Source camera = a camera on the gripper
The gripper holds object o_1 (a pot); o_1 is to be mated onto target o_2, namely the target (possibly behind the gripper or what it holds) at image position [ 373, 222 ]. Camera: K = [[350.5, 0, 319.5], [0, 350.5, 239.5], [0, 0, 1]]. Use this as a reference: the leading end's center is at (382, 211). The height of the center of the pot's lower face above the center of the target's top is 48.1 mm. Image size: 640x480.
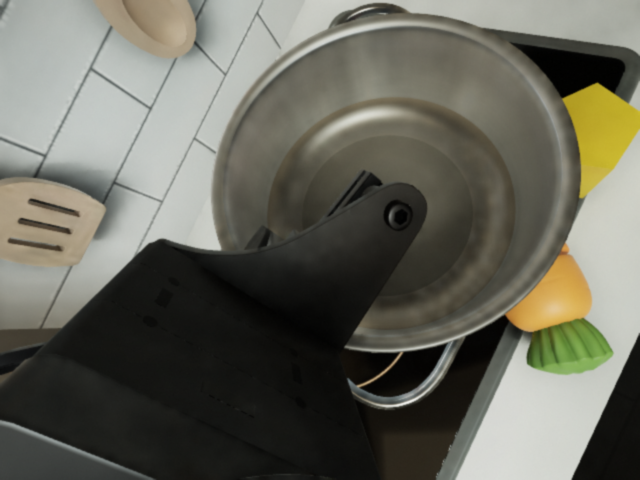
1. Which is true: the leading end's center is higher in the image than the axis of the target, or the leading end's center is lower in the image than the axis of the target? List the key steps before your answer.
Leading end at (382, 211), target at (373, 222)
Gap along the axis ≈ 48.1 mm
Pushed straight on, it lands at (398, 233)
Its miss has a component of 13.2 px toward the bottom of the picture
Scale that way ≈ 1.58 px/mm
Offset = 13.2 / 1.58 = 8.4 mm
Answer: lower
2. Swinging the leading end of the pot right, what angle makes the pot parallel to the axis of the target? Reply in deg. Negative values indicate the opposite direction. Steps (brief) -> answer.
Leading end at (382, 211)
50 mm back along its center line: (374, 167)
If it were straight, that would be at (354, 173)
The difference has a component of 20.3 px right
At about 2.84 px/mm, that's 20.3 / 2.84 = 7.1 mm
Its upper end leans asin(7.1 / 50) = 8° that way, so its leading end points left
Answer: 8
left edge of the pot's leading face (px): (287, 217)
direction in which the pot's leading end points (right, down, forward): [0.23, 0.23, 0.95]
